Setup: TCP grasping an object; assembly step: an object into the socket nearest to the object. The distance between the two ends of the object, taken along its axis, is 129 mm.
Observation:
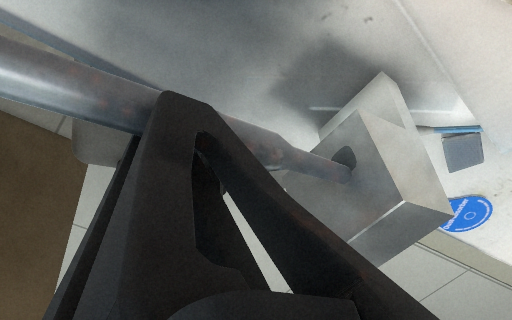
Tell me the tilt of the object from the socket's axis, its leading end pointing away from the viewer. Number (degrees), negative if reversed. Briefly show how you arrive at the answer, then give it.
If it were straight, the object would be seen about 42° from end-on
It's seen about 44° from end-on
Its rear end leans 44 - 42 = 2° away from the viewer, so its leading end points toward the viewer
Final answer: -2

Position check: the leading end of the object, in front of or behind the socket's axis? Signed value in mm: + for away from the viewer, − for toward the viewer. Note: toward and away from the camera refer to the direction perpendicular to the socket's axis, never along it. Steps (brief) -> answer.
Leading end at [346, 175], socket at [343, 162]
Gap along the axis ≈ 1.1 mm
Pushed straight in, it lands at [348, 176]
Its miss has a component of 9.3 px toward the viewer
Scale that way ≈ 2.24 px/mm
Offset = 9.3 / 2.24 = 4.2 mm
Final answer: -4.2

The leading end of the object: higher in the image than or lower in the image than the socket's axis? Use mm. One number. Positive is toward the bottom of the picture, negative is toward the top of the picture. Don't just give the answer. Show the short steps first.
Leading end at [346, 175], socket at [343, 162]
Gap along the axis ≈ 1.1 mm
Pushed straight in, it lands at [348, 176]
Its miss has a component of 12.1 px toward the bottom of the picture
Scale that way ≈ 2.99 px/mm
Offset = 12.1 / 2.99 = 4.0 mm
Final answer: 4.0
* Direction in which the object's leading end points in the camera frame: [0.77, 0.23, 0.59]
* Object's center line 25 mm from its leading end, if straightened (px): [292, 159]
